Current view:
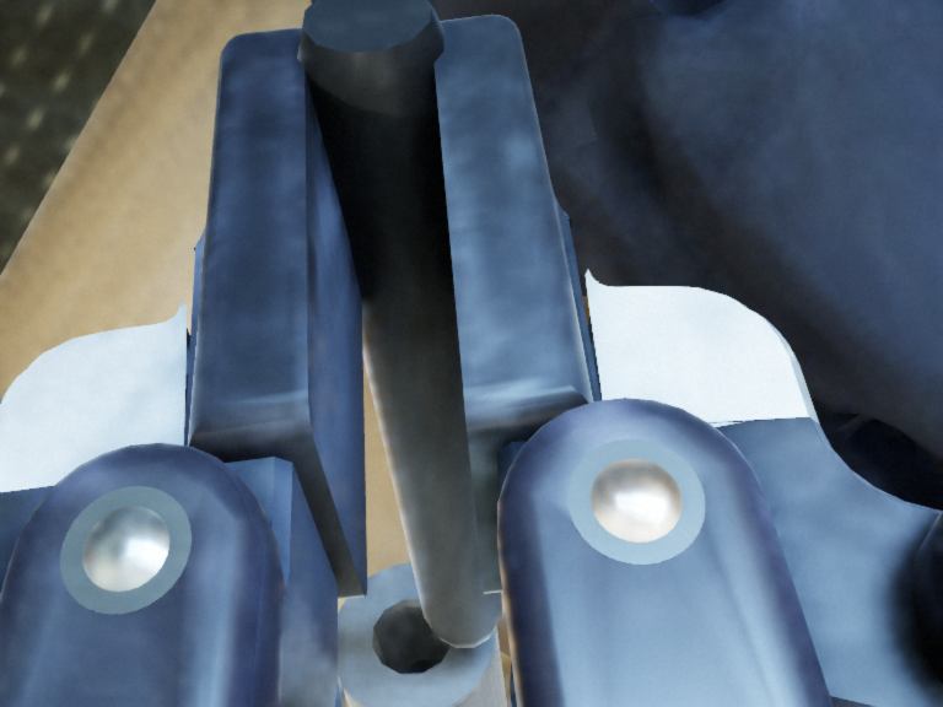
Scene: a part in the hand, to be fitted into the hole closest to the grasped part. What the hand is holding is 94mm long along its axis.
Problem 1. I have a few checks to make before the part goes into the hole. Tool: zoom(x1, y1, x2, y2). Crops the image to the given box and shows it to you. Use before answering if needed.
zoom(250, 337, 620, 707)
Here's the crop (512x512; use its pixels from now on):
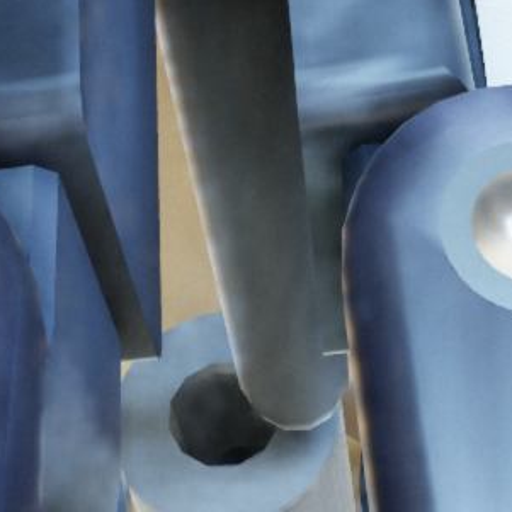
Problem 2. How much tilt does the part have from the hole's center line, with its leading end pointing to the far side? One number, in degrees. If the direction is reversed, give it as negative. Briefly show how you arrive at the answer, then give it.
If it were straight, the part would be seen about 27° from end-on
It's seen about 26° from end-on
Its rear end leans 27 - 26 = 1° to the near side, so its leading end points to the far side
=> 1
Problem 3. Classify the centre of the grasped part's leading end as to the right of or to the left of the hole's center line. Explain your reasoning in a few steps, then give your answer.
Leading end at (297, 389), hole at (224, 412)
Gap along the axis ≈ 7.7 mm
Pushed straight in, it lands at (303, 422)
Its miss has a component of 75.0 px right
Scale that way ≈ 9.5 px/mm
Offset = 75.0 / 9.5 = 7.9 mm
=> Right
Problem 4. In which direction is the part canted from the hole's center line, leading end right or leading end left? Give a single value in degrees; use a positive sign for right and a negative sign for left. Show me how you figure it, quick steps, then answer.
Leading end at (297, 389)
50 mm back along its center line: (249, 89)
If it were straight, that would be at (239, 84)
The difference has a component of 8.1 px right
At about 13.5 px/mm, that's 8.1 / 13.5 = 0.6 mm
Its rear end leans asin(0.6 / 50) = 1° that way, so its leading end points left
=> -1
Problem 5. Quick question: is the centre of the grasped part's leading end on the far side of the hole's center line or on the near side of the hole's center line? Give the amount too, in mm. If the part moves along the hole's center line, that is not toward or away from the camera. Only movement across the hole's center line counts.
3.3 mm to the near side
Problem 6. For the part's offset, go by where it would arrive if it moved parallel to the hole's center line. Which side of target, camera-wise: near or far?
Near.
